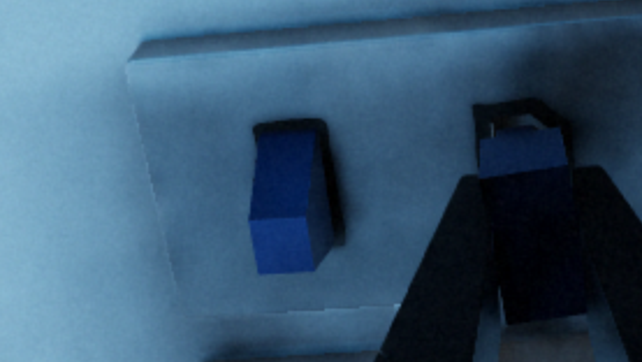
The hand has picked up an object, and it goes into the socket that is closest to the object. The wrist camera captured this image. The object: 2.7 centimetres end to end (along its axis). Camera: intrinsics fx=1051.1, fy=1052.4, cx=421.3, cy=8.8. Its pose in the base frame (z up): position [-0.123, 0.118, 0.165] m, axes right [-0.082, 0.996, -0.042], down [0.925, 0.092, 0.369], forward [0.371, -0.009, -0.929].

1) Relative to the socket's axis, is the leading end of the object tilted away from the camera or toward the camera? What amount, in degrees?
Away, 11°
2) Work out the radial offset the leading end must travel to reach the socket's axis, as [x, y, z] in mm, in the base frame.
[1.0, -0.2, 0.0]
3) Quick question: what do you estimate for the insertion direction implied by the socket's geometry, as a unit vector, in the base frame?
[0.00, 0.00, -1.00]
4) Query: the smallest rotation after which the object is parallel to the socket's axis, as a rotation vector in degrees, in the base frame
[-2, 10, 0]
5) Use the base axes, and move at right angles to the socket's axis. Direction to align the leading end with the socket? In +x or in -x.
+x
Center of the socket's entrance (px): (525, 166)
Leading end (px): (529, 175)
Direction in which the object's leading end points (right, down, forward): [0.06, -0.19, 0.98]
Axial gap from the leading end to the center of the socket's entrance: 4.7 mm
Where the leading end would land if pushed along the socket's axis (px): (527, 160)
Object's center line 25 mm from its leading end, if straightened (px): (539, 271)
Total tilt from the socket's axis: 11°
